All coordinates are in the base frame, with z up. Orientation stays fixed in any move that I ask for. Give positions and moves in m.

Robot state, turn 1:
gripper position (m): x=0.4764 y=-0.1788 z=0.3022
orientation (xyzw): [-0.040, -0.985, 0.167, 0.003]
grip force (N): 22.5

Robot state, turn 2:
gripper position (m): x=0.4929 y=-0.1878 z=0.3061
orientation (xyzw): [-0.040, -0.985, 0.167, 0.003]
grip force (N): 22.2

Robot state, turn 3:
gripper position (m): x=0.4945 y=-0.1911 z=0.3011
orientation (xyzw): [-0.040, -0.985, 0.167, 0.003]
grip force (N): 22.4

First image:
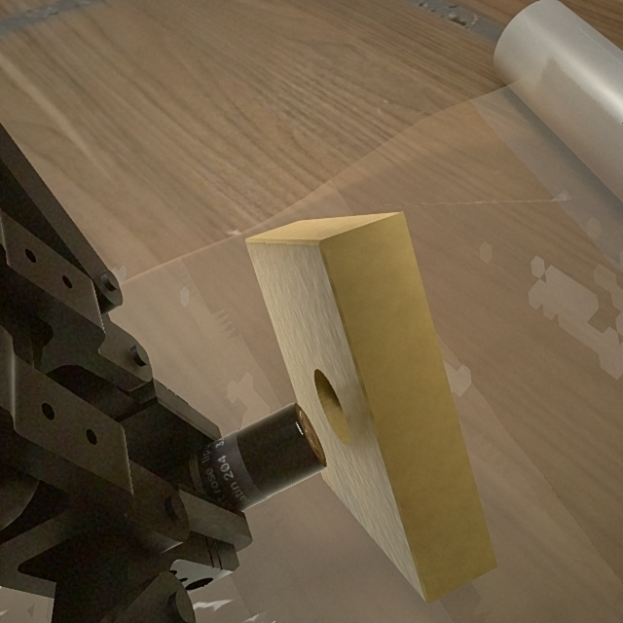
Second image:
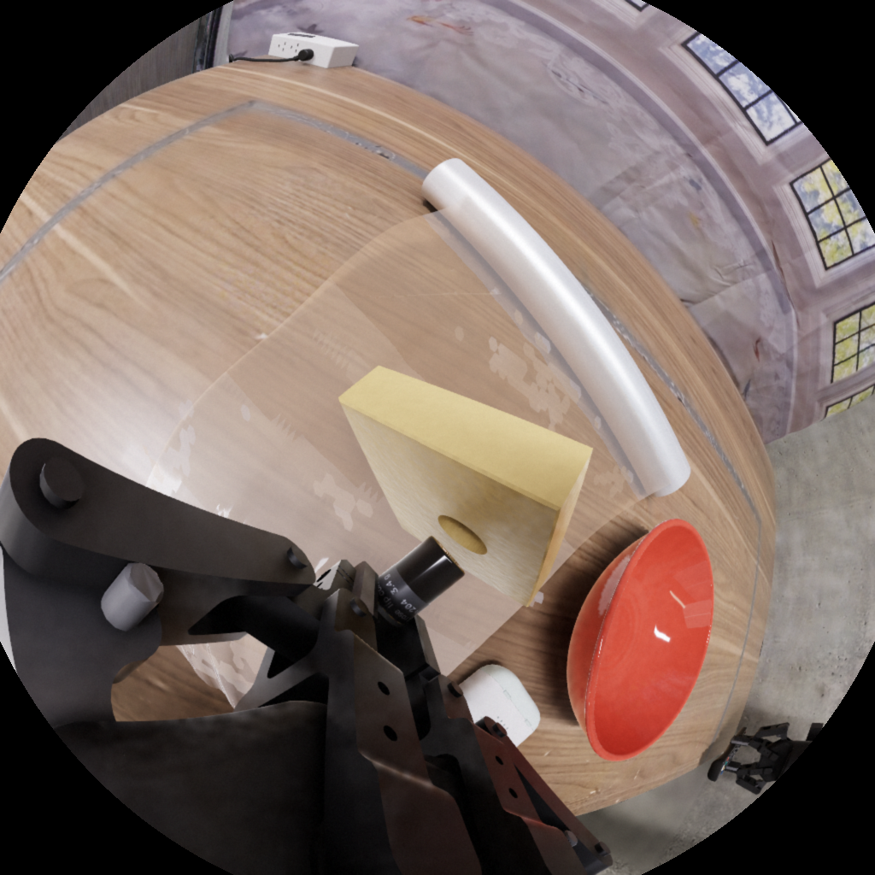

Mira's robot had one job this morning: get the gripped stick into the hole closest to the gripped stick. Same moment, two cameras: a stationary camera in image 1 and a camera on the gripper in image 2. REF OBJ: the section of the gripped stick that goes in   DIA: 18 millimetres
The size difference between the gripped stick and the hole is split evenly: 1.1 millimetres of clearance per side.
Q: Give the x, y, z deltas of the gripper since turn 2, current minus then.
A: x=0.0016 y=-0.0033 z=-0.0050
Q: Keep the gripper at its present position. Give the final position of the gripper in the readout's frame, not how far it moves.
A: x=0.4945 y=-0.1911 z=0.3011
